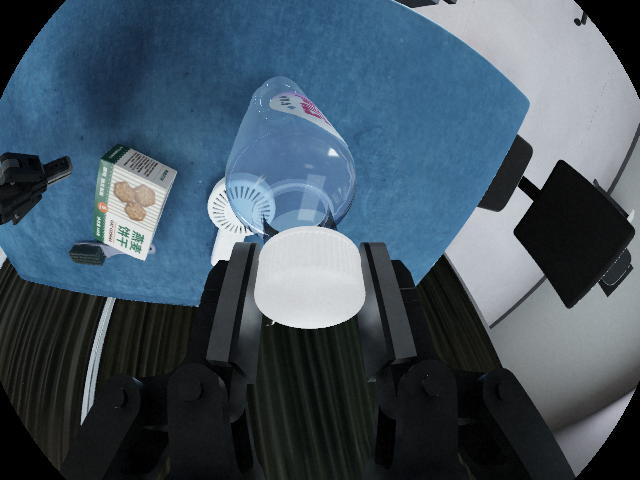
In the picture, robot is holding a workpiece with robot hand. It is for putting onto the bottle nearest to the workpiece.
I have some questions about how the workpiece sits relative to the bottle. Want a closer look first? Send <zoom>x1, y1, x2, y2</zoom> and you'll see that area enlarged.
<zoom>210, 130, 430, 350</zoom>
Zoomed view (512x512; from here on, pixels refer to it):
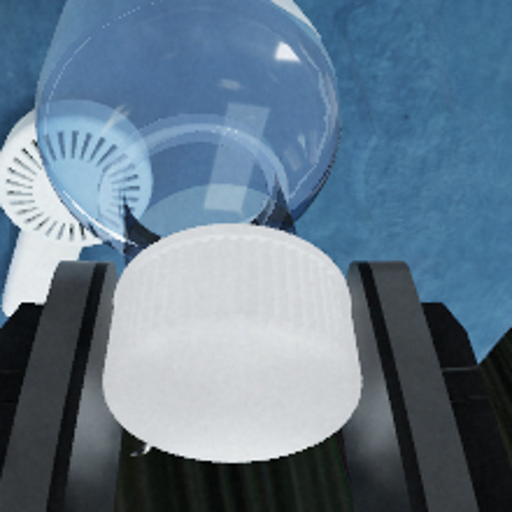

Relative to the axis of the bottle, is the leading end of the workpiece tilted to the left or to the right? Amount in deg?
8.5° right

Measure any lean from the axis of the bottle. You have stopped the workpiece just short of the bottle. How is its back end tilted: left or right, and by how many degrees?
Left, 8.5°

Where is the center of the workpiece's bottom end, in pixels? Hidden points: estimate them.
[232, 314]

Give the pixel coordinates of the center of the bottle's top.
[194, 208]

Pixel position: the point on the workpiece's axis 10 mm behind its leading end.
[232, 374]

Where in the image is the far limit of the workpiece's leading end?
[242, 381]

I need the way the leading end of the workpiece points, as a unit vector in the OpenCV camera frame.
[-0.03, -0.68, 0.73]

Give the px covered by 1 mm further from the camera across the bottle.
4.8

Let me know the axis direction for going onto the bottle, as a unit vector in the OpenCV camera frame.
[-0.18, -0.69, 0.70]

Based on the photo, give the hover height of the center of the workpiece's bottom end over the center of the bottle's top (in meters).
0.0227

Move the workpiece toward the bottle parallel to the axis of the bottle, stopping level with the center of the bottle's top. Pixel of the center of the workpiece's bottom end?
[211, 208]

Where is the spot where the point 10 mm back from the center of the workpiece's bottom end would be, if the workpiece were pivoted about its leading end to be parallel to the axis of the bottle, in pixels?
[244, 375]
